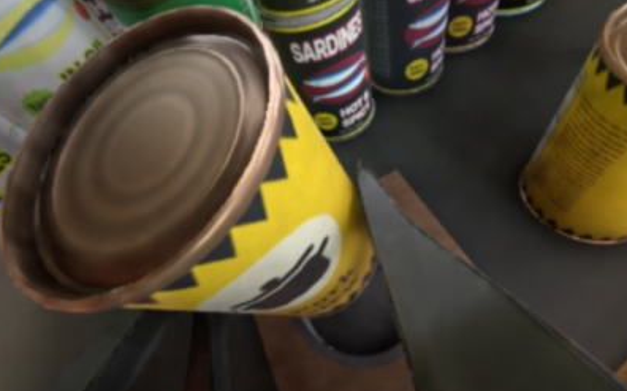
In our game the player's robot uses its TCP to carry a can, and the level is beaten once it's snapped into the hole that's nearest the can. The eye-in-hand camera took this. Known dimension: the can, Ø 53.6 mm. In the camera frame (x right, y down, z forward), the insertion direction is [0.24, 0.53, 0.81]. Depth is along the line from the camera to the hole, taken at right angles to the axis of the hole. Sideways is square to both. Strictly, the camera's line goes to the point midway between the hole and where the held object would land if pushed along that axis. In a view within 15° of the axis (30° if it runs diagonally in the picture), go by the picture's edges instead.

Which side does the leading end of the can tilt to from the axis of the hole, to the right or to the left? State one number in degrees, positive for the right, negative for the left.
+9
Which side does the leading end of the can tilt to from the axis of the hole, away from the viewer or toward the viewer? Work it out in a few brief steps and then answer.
Leading end at (311, 243)
50 mm back along its center line: (245, 202)
If it were straight, that would be at (265, 177)
The difference has a component of 9.6 px toward the viewer
At about 3.0 px/mm, that's 9.6 / 3.0 = 3.2 mm
Its top leans asin(3.2 / 50) = 4° that way, so its leading end points away from the viewer
Answer: away
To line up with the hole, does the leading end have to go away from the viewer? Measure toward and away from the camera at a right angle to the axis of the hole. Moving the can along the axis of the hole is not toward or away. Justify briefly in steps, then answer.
Leading end at (311, 243), hole at (356, 281)
Gap along the axis ≈ 23.2 mm
Pushed straight in, it lands at (323, 261)
Its miss has a component of 35.2 px away from the viewer
Scale that way ≈ 2.25 px/mm
Offset = 35.2 / 2.25 = 15.6 mm
Answer: no
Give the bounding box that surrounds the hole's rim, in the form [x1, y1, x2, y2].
[295, 222, 425, 355]
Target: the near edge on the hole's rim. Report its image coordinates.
(396, 345)
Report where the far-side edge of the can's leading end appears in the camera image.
(281, 193)
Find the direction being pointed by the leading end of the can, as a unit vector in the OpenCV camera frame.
[0.33, 0.40, 0.85]
